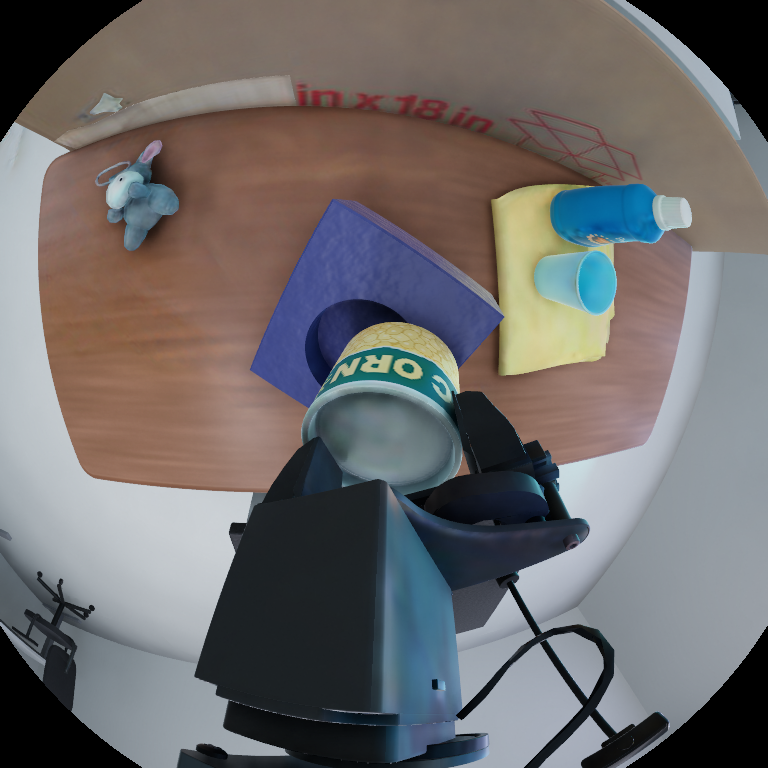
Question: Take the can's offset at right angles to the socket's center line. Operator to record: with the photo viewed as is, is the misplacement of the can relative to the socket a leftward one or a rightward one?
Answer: Rightward
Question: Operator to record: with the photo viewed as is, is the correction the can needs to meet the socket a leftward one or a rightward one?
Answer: Leftward
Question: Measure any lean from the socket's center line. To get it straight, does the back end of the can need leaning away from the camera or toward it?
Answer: Toward the camera
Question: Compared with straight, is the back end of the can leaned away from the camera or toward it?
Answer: Away from the camera
